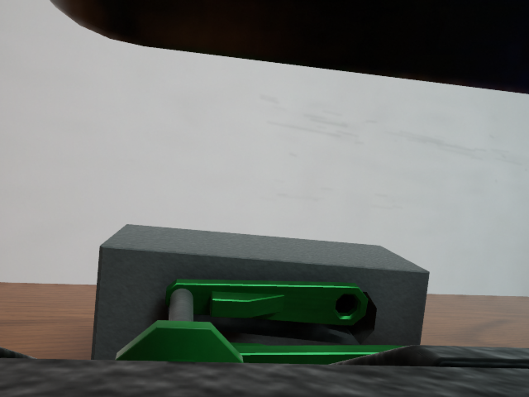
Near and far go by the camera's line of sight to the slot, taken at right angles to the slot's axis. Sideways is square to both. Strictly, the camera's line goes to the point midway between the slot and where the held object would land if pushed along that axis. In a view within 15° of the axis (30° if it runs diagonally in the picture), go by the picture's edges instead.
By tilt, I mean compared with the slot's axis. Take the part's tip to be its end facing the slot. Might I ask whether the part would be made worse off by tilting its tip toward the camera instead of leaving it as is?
Yes

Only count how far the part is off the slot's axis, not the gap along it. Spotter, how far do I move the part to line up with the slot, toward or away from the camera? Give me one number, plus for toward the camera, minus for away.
-6.9 mm

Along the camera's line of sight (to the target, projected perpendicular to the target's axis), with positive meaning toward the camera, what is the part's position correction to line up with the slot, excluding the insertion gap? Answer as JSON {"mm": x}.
{"mm": -6.9}
